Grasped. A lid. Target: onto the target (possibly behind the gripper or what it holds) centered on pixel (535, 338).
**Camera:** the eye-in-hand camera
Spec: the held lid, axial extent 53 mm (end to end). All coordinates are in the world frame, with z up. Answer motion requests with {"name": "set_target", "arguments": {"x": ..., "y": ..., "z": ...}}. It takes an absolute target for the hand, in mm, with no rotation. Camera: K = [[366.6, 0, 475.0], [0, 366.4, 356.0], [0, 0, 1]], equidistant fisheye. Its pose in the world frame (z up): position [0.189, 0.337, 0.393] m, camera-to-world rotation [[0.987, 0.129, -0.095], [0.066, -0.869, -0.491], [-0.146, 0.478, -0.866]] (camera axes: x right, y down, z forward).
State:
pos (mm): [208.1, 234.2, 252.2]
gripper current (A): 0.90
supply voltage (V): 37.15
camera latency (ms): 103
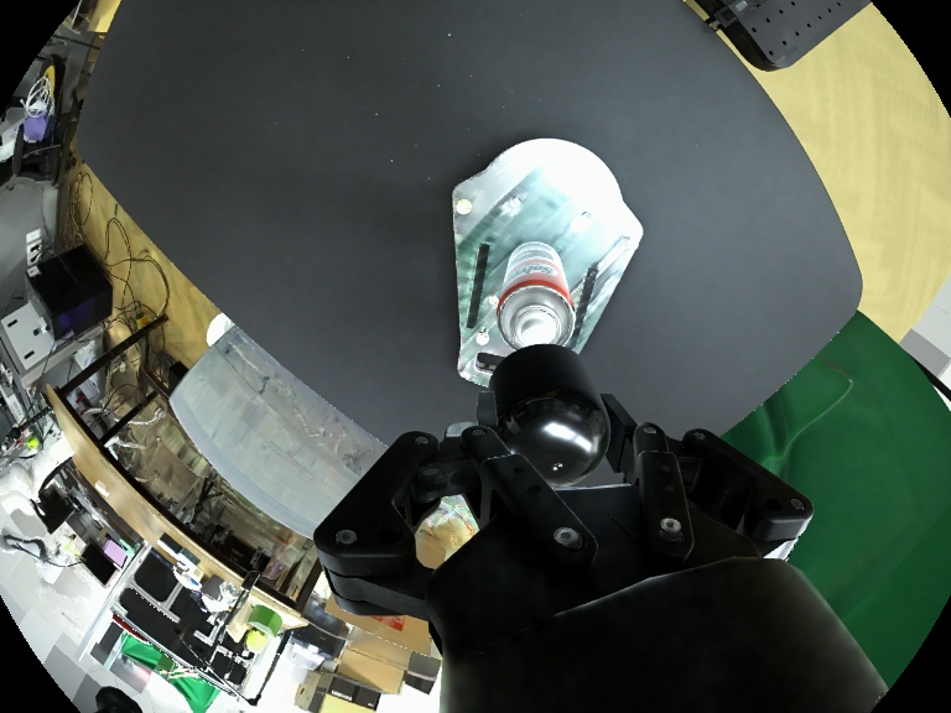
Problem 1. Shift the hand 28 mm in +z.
{"name": "set_target", "arguments": {"x": 208.1, "y": 234.2, "z": 280.2}}
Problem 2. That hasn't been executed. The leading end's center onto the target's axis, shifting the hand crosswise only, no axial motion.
{"name": "set_target", "arguments": {"x": 204.2, "y": 243.0, "z": 252.2}}
